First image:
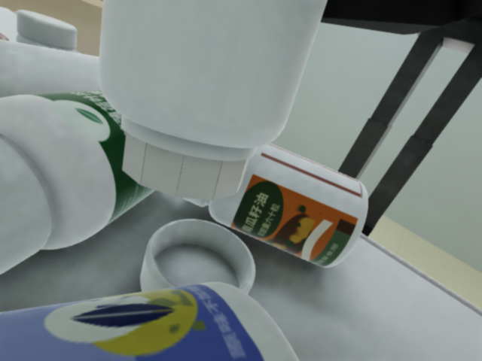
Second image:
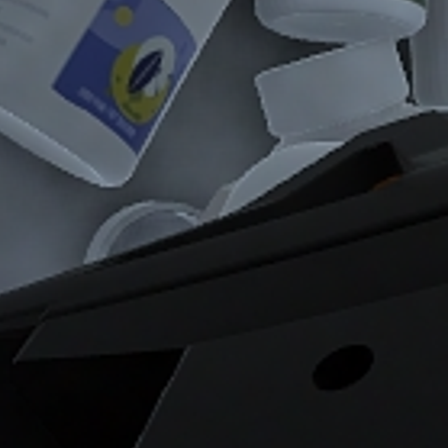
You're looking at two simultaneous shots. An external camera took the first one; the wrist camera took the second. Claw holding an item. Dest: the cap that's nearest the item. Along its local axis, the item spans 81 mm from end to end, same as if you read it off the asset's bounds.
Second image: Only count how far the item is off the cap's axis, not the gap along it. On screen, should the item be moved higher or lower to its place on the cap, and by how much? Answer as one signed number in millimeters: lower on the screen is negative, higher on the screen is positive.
-13 mm
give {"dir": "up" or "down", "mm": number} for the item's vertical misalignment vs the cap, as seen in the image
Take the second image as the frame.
{"dir": "up", "mm": 13}
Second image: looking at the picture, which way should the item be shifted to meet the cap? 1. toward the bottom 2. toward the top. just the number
1
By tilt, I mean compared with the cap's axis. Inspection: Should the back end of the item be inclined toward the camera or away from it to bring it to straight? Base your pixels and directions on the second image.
The back end should be inclined 7° toward the camera.
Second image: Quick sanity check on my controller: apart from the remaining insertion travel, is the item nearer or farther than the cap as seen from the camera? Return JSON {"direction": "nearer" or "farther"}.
{"direction": "farther"}
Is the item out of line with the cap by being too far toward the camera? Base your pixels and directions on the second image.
No
